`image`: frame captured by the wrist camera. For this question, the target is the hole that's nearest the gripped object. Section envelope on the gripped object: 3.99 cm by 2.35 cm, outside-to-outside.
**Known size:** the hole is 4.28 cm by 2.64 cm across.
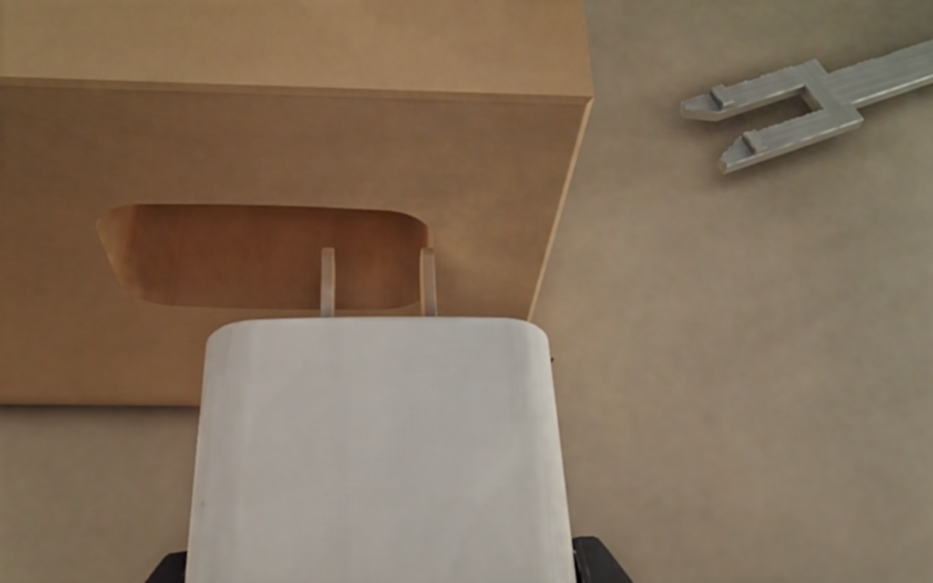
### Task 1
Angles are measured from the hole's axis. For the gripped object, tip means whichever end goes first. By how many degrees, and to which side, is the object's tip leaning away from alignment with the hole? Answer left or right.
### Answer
1.6 degrees, left
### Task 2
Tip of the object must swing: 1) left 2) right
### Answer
2
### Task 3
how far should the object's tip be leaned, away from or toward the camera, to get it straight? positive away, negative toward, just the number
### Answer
-1.9°
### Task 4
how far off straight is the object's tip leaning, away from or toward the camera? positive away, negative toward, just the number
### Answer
+1.9°
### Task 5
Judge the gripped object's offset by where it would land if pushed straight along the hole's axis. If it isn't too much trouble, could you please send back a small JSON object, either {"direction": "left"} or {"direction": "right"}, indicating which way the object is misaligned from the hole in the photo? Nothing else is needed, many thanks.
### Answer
{"direction": "right"}
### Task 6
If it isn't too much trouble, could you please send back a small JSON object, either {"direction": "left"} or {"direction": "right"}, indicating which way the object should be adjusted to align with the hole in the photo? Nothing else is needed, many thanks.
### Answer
{"direction": "left"}
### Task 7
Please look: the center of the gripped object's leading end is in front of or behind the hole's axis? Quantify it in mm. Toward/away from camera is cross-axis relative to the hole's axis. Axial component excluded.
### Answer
5.6 mm in front
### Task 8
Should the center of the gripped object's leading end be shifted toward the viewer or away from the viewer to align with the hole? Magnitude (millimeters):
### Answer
5.6 mm away
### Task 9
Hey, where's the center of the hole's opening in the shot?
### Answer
(272, 261)
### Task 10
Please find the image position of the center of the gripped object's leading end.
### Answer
(377, 254)
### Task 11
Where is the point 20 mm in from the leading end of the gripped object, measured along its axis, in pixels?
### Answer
(379, 392)
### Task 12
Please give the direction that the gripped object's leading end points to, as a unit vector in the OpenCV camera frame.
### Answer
[-0.06, -0.85, 0.52]
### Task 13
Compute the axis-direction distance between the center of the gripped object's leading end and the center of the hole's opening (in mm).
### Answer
1.3
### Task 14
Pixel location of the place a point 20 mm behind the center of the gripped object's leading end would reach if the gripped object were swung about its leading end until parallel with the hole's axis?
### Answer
(374, 394)
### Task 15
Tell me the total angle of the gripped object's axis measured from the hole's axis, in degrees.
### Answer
2.5
